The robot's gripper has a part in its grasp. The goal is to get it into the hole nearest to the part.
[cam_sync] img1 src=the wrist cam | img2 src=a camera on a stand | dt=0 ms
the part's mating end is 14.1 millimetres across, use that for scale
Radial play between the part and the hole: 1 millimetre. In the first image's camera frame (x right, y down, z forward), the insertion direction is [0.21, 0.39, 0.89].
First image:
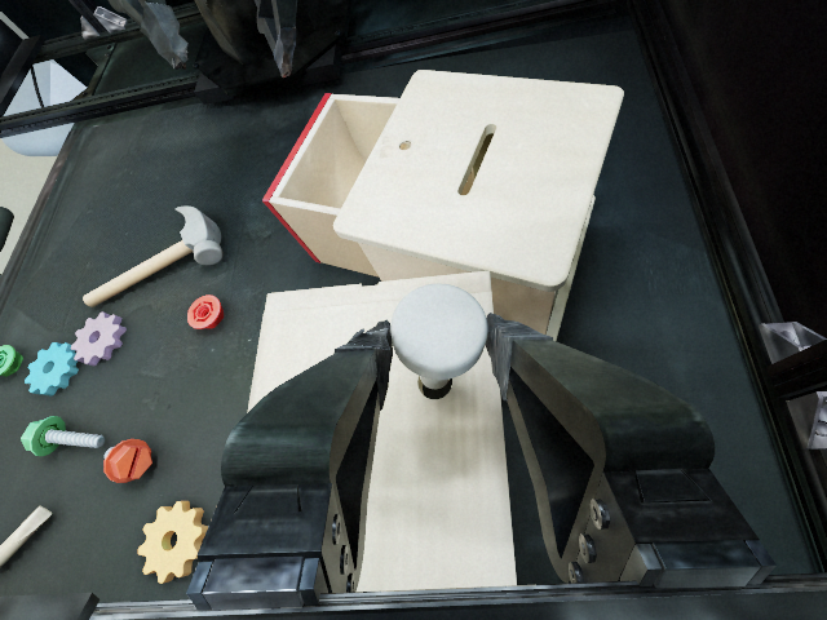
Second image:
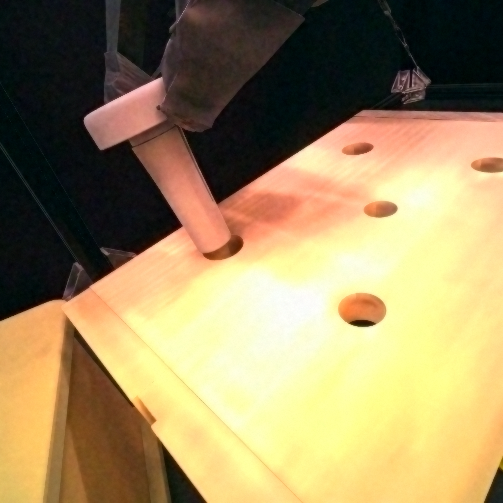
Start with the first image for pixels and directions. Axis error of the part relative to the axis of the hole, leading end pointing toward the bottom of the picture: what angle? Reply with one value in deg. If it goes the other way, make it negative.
+4

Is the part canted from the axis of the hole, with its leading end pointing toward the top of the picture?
No

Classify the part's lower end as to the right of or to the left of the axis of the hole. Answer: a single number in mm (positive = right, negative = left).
+0.5

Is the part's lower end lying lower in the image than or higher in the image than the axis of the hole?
Higher

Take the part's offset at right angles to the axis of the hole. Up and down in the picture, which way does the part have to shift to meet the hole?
Down

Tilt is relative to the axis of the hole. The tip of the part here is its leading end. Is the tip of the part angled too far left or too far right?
Too far left

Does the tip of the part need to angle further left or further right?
Further right
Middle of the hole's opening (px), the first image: x=434, y=381
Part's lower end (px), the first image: x=434, y=375
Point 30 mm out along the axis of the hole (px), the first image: x=422, y=364
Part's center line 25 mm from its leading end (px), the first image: x=436, y=355
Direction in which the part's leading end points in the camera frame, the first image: [0.02, 0.46, 0.89]
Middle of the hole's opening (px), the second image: x=222, y=246
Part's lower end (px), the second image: x=215, y=242
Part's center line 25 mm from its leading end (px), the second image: x=182, y=184
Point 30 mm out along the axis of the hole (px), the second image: x=198, y=175
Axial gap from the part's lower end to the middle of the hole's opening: 3.3 mm
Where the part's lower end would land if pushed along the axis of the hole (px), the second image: x=217, y=249
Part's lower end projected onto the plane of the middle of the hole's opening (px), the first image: x=435, y=376
